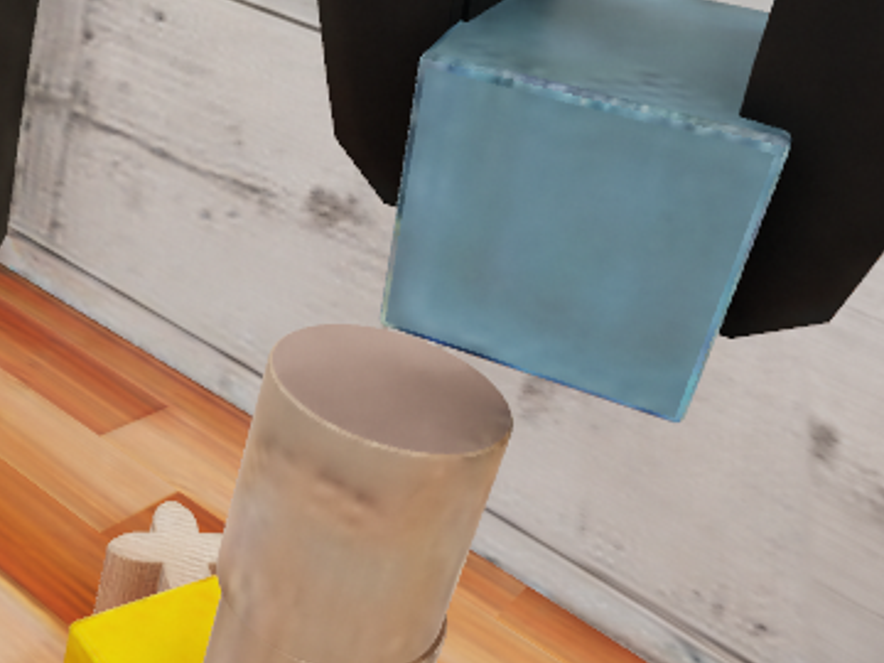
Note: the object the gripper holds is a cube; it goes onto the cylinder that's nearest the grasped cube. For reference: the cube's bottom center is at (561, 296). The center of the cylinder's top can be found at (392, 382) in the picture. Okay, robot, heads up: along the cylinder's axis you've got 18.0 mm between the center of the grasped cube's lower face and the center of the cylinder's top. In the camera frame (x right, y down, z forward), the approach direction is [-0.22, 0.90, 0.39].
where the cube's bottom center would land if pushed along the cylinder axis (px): (508, 442)
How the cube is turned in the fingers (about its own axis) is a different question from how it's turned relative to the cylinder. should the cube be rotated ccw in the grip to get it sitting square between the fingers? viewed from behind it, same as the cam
no
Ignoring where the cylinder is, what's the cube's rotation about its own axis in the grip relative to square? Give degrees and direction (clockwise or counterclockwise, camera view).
8° counterclockwise
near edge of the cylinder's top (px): (364, 440)
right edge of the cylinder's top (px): (516, 425)
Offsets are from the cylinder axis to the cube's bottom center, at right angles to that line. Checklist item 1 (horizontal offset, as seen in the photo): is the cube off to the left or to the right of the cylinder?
Right
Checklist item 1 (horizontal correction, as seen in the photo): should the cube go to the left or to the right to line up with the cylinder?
Left
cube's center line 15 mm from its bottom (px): (595, 168)
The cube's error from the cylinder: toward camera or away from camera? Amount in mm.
Toward camera, 5 mm.
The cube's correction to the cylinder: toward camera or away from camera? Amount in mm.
Away from camera, 5 mm.
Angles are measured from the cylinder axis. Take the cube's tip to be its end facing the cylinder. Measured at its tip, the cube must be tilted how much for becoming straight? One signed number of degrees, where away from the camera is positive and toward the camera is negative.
-13°
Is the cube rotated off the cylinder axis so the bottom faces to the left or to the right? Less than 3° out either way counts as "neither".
right
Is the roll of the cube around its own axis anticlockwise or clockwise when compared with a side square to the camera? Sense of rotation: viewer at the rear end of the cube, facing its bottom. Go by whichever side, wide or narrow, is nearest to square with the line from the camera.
clockwise
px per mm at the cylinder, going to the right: 8.7
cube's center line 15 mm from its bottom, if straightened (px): (611, 159)
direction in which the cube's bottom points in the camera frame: [-0.07, 0.82, 0.56]
